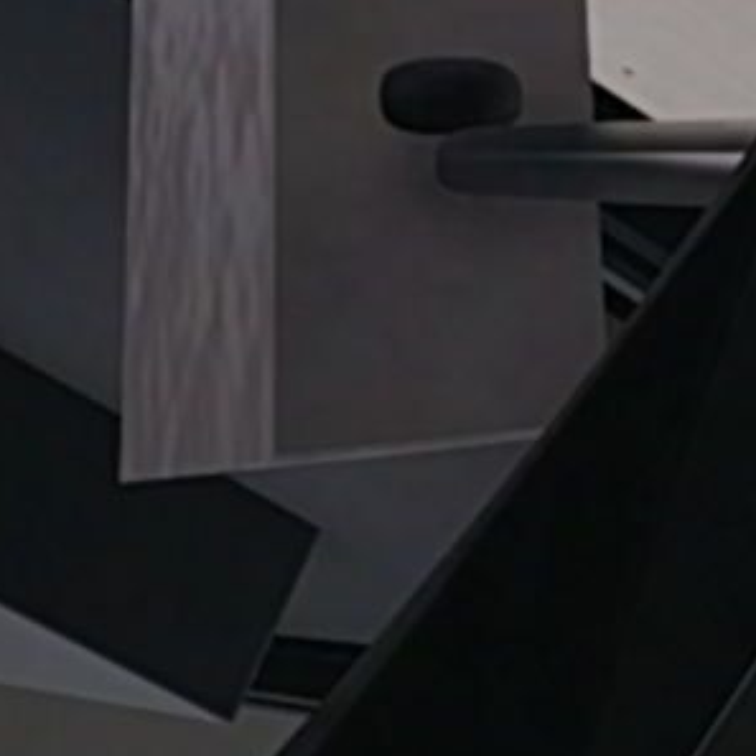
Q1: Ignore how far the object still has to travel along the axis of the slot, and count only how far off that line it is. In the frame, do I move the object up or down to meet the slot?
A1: up

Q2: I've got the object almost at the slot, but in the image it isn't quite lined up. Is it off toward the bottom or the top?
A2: bottom

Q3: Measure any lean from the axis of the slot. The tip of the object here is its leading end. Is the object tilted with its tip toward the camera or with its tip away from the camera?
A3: It's tilted 9° with its tip away from the camera.

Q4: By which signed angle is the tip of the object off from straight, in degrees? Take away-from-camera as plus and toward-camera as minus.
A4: +9°

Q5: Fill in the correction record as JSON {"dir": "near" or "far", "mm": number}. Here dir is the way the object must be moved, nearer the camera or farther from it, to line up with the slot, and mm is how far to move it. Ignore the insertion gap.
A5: {"dir": "far", "mm": 1}

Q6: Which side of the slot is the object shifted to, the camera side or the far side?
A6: The camera side, 1 mm.

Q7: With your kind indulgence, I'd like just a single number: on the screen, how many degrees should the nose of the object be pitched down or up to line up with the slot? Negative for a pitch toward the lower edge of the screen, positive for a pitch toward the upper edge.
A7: -5°

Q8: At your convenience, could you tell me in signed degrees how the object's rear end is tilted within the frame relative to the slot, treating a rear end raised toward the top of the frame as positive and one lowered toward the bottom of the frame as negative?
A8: -5°

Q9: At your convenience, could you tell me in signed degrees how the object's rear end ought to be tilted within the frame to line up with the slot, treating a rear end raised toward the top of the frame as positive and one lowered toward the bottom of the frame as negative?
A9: +5°
